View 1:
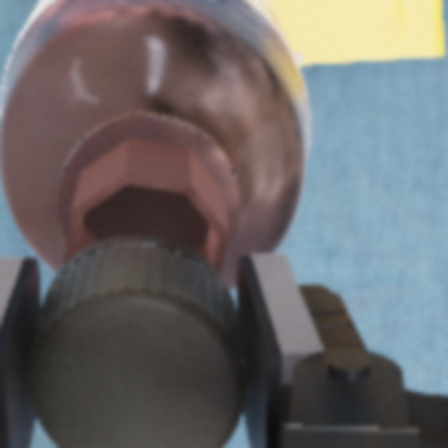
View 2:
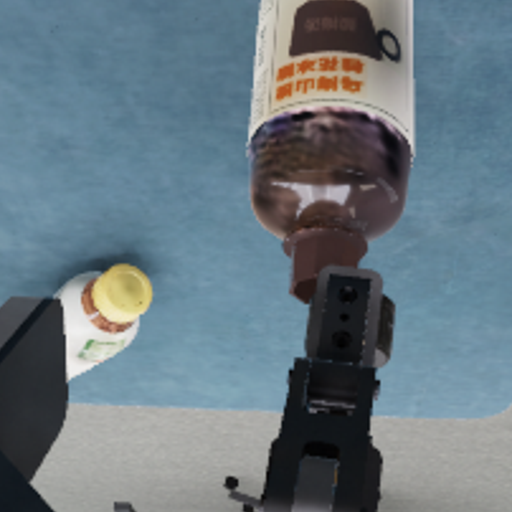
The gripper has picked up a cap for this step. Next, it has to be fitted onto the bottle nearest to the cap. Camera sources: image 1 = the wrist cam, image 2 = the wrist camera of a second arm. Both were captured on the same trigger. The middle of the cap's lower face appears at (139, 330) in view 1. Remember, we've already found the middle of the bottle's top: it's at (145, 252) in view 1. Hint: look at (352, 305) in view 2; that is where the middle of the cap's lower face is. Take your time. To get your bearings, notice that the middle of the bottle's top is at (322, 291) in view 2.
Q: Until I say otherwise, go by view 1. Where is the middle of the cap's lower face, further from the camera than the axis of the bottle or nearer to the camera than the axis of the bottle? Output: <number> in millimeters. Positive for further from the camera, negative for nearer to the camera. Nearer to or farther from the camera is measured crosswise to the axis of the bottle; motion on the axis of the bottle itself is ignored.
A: 10.8

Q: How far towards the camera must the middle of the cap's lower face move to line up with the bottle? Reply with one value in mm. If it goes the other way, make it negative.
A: 10.8

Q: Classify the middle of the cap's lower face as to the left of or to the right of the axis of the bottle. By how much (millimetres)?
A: Left, 0.3 mm

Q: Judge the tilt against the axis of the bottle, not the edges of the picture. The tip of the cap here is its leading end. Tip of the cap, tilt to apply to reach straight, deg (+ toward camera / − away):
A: 4°

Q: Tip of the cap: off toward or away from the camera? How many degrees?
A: Away, 4°
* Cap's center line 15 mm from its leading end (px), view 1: (138, 378)
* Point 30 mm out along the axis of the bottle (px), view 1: (140, 356)
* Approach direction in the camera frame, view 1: [0.00, -0.27, 0.96]
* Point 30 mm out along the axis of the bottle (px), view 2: (319, 369)
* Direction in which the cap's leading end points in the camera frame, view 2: [0.11, -0.86, 0.50]
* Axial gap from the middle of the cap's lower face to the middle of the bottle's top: 4.8 mm
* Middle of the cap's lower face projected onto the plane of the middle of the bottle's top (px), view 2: (352, 293)
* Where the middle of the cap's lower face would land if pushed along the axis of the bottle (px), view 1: (140, 315)

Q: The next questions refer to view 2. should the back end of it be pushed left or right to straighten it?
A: right

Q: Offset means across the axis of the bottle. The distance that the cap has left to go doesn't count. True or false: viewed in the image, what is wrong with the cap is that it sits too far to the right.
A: True
